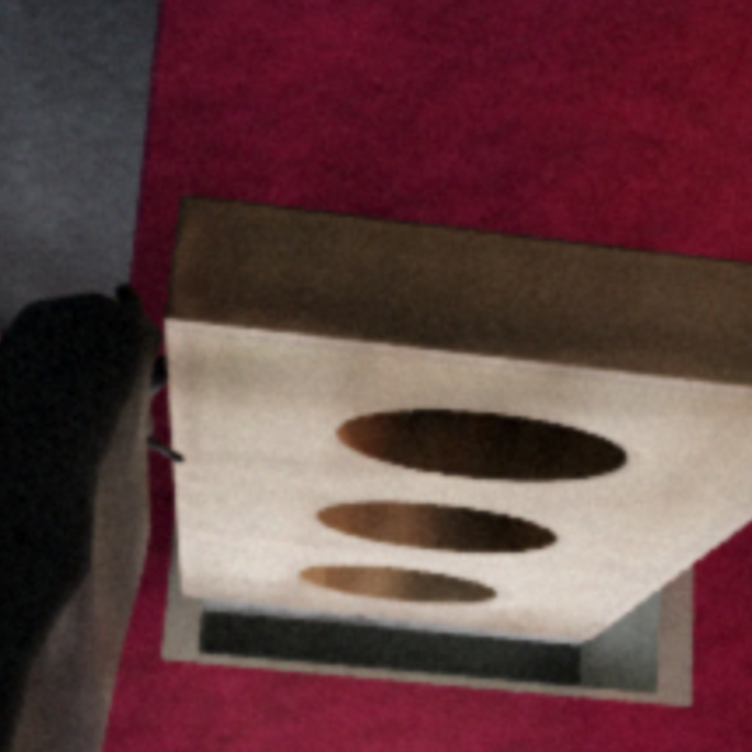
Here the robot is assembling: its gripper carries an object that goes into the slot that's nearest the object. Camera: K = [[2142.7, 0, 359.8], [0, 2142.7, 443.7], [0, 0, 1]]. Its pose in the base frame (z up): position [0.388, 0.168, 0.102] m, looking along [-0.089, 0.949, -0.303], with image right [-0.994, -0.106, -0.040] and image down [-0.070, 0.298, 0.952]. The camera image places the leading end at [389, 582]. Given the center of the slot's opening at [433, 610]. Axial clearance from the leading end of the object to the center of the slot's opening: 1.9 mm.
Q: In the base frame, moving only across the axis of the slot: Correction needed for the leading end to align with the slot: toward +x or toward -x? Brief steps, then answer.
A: Move to the right ≈ 3.4 mm, along [-1.00, 0.02, -0.04]
Move toward the bottom of the picture ≈ 1.5 mm, along [-0.04, 0.00, 1.00]
x: 3.4 × -1.0 + 1.5 × -0.04 = -3.5 mm
Answer: -x

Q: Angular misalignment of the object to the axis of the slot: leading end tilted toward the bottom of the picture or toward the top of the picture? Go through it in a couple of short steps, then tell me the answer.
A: Leading end at [389, 582]
50 mm back along its center line: [479, 414]
If it were straight, that would be at [531, 334]
The difference has a component of 81.2 px toward the bottom of the picture
At about 20.02 px/mm, that's 81.2 / 20.02 = 4.1 mm
Its rear end leans asin(4.1 / 50) = 5° that way, so its leading end points toward the top of the picture
Answer: up

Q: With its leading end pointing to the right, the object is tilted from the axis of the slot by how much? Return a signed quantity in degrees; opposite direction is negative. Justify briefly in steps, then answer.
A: Leading end at [389, 582]
50 mm back along its center line: [479, 414]
If it were straight, that would be at [531, 334]
The difference has a component of 53.3 px to the left
At about 20.89 px/mm, that's 53.3 / 20.89 = 2.6 mm
Its rear end leans asin(2.6 / 50) = 3° that way, so its leading end points to the right
Answer: 3

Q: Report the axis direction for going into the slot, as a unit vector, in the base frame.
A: [0.02, 1.00, 0.00]

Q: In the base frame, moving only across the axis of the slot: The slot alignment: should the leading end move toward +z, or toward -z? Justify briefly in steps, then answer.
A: Move to the right ≈ 3.4 mm, along [-1.00, 0.02, -0.04]
Move toward the bottom of the picture ≈ 1.5 mm, along [-0.04, 0.00, 1.00]
z: 3.4 × -0.04 + 1.5 × 1.0 = 1.4 mm
Answer: +z

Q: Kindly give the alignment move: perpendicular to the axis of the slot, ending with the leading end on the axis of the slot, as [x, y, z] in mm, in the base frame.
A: [-3.4, 0.1, 1.3]

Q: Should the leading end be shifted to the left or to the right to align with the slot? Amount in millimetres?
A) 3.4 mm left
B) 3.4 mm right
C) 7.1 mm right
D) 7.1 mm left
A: B

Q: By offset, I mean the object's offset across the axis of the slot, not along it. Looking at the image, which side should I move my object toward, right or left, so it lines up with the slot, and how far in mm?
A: Right, 3.4 mm

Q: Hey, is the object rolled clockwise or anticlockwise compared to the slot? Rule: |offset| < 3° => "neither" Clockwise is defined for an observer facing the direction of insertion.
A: neither

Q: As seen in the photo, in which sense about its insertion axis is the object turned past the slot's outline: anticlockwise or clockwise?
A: clockwise

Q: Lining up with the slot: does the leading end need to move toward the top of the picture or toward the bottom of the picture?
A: down
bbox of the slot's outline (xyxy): [197, 526, 660, 694]
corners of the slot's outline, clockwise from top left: [209, 526], [660, 569], [657, 694], [197, 652]
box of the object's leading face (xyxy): [181, 523, 594, 641]
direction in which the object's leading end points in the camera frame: [-0.07, 0.22, 0.97]
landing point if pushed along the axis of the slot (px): [385, 588]
